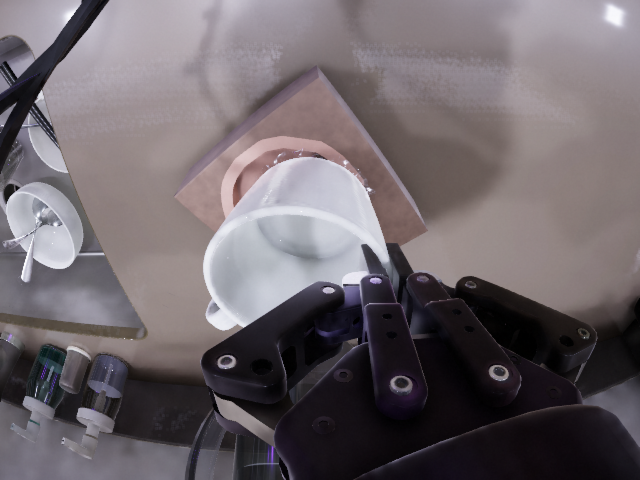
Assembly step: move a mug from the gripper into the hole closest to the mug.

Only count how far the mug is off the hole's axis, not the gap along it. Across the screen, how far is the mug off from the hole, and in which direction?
12 mm to the right
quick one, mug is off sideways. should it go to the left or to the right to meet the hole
to the left
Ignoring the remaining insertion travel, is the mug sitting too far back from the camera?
No.
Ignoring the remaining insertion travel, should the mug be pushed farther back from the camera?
Yes.
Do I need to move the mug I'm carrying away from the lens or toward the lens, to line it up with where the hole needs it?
I need to move it away from the lens.
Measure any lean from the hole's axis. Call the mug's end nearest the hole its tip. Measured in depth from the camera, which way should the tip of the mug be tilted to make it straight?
Toward the camera
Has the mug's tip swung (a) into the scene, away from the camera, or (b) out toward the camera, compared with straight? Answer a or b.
a
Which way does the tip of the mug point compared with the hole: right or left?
Right
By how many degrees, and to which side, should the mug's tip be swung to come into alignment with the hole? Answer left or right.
7 degrees, left
